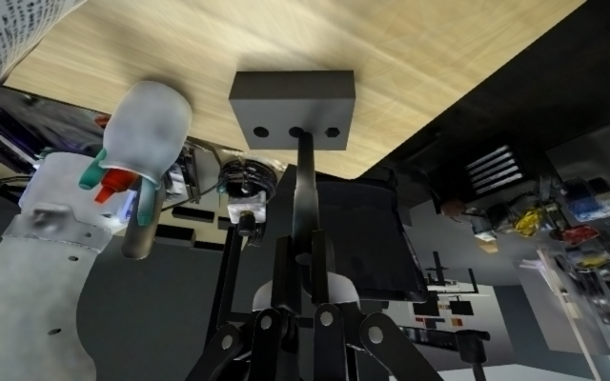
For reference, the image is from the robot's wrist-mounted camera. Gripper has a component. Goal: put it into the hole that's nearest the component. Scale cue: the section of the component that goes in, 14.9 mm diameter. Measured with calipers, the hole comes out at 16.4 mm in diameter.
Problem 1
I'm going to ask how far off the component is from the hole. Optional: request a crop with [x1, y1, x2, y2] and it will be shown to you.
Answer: [270, 120, 370, 220]
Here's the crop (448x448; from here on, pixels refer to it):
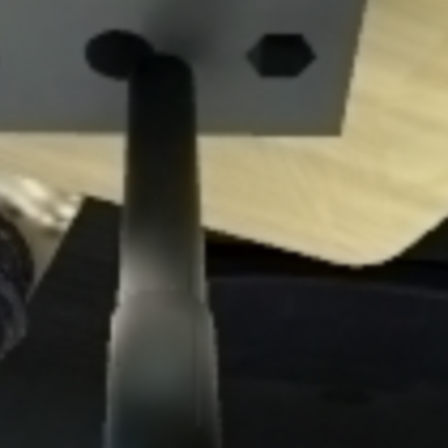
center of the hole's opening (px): (119, 55)
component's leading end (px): (161, 81)
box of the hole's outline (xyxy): [84, 30, 155, 79]
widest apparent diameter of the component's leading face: 66 px
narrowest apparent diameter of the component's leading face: 59 px
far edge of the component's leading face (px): (159, 110)
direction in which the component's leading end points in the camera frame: [0.00, -0.68, 0.74]
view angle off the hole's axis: 48°
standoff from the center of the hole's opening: 0.7 cm
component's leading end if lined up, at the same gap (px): (117, 80)
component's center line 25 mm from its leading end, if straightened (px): (156, 172)
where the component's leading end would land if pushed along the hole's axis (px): (162, 56)

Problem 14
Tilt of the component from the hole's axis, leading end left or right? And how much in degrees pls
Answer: left, 1°

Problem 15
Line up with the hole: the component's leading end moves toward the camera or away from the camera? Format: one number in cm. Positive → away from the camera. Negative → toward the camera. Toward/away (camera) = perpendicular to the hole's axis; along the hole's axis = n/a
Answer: +0.1

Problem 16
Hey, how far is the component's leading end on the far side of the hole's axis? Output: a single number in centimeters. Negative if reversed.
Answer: -0.1

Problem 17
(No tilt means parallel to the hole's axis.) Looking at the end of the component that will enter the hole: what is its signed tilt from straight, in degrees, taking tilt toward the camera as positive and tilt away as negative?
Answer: -20°

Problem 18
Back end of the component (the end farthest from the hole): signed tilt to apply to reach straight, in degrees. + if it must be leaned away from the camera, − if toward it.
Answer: 20°
